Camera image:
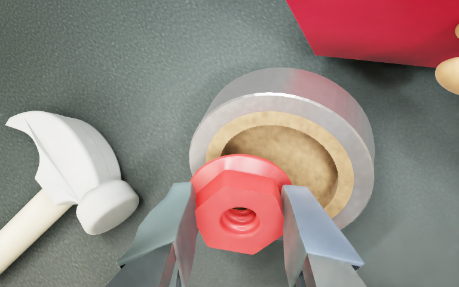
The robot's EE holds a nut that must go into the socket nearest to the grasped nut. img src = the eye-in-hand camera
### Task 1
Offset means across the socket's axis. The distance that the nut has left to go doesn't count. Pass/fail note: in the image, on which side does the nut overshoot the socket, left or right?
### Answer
Left
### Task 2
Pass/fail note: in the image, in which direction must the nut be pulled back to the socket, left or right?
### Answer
Right
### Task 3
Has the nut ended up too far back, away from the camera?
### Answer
Yes
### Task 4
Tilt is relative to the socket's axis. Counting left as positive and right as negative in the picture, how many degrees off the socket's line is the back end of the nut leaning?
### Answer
-12°
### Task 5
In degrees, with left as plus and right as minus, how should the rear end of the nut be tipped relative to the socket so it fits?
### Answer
+12°
